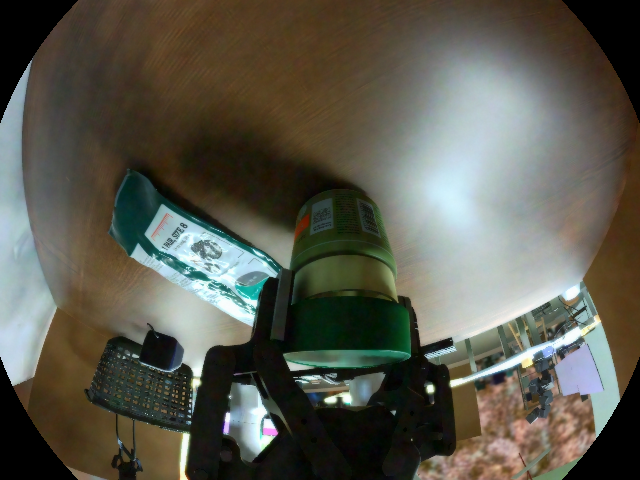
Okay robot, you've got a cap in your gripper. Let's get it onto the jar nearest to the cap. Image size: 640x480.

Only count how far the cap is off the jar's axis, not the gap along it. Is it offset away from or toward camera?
Toward

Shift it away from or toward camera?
Away

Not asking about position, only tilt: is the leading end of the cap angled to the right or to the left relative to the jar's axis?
right

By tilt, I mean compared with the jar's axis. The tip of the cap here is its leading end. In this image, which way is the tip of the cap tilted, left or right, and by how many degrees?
Right, 3 degrees

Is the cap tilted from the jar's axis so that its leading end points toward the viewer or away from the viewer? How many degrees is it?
5° toward

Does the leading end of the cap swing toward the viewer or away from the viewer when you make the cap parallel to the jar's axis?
away
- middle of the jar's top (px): (345, 316)
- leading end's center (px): (345, 320)
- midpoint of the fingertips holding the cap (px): (345, 290)
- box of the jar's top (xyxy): [290, 289, 399, 334]
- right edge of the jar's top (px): (398, 311)
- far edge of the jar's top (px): (346, 334)
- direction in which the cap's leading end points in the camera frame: [0.05, -0.79, 0.61]
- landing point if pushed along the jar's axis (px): (345, 313)
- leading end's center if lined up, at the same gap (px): (345, 323)
